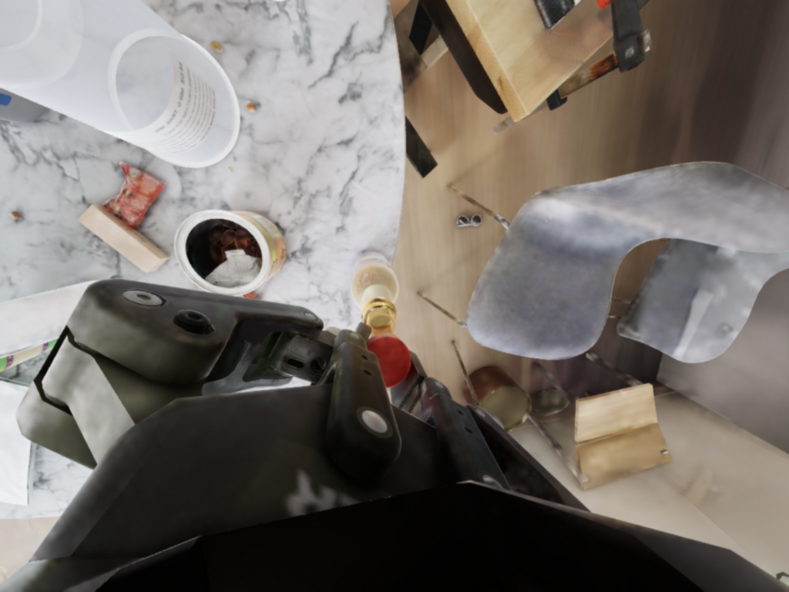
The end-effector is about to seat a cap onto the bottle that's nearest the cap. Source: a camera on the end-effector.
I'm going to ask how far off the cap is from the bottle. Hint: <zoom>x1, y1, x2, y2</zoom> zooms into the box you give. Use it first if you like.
<zoom>320, 280, 440, 400</zoom>
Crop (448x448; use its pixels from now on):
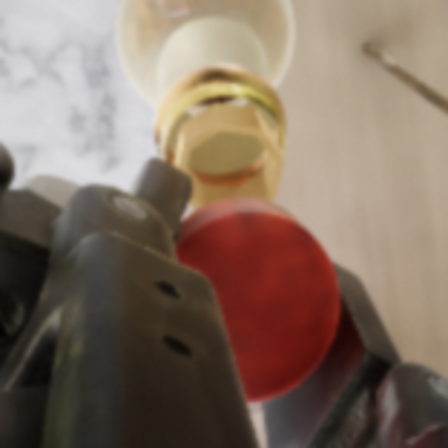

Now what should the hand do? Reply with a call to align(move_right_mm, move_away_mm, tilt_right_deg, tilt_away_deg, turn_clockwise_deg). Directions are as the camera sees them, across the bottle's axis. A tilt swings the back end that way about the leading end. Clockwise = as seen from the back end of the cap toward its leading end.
align(1.5, -0.9, -5, 18, 0)

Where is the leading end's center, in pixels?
(238, 283)

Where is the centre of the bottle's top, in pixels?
(230, 172)

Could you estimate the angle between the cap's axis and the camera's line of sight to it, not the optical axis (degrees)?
15.5°

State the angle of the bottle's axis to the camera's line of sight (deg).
25.8°

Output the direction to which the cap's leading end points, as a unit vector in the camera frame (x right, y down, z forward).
[-0.17, 0.00, 0.99]

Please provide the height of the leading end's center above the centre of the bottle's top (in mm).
34.0 mm

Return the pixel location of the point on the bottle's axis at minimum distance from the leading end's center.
(247, 275)

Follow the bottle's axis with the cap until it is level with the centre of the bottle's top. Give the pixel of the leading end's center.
(222, 178)

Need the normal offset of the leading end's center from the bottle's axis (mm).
1.7 mm
